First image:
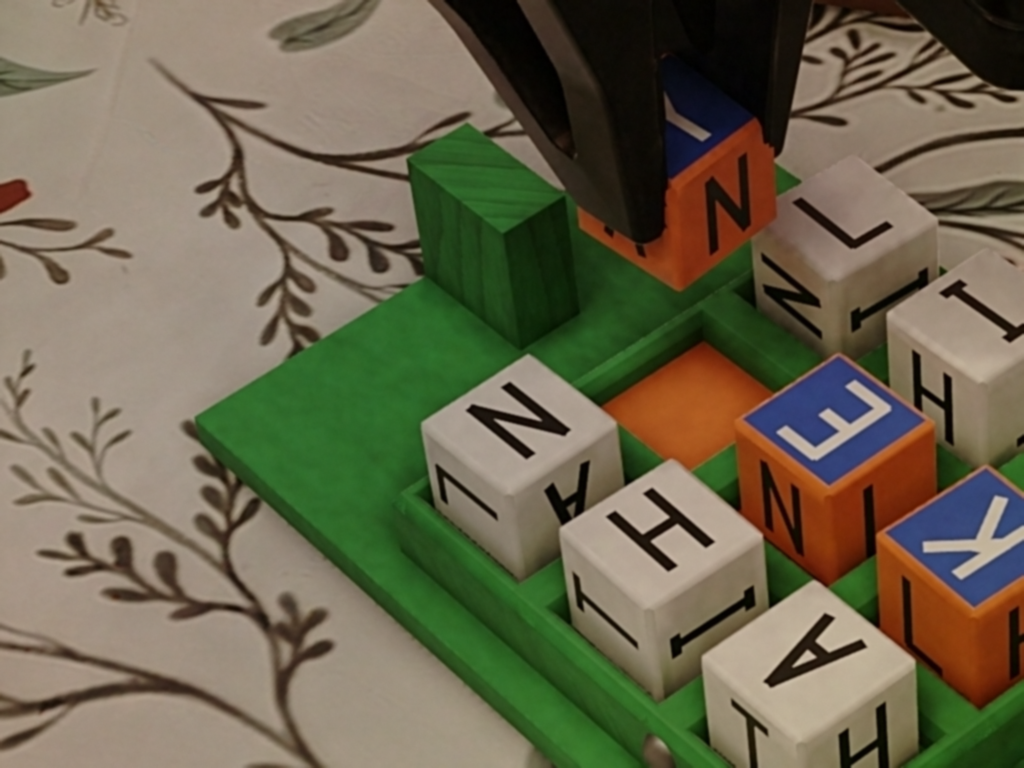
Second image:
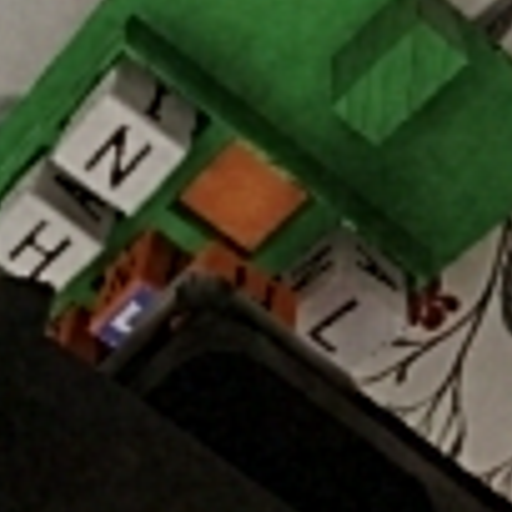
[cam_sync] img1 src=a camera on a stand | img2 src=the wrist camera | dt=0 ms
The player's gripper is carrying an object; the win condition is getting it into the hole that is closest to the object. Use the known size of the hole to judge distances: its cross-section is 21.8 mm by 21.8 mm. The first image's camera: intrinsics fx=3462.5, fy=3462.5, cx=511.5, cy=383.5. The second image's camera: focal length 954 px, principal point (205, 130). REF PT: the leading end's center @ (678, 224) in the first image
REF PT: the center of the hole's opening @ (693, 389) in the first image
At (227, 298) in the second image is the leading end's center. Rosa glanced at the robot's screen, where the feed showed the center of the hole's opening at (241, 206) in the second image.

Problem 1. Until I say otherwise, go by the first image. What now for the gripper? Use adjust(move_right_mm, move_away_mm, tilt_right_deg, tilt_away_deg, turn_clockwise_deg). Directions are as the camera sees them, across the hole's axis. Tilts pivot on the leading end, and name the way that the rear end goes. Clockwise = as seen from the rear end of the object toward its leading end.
adjust(-0.2, 0.1, -1, 2, 5)
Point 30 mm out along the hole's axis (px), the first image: (677, 234)
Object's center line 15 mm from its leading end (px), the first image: (672, 143)
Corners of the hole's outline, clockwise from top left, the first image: (578, 389), (702, 309), (809, 390), (684, 473)
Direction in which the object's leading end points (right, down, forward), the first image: [0.09, 0.69, 0.72]
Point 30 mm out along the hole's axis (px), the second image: (228, 291)
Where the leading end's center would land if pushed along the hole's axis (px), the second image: (241, 206)
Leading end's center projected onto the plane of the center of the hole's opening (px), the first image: (694, 390)
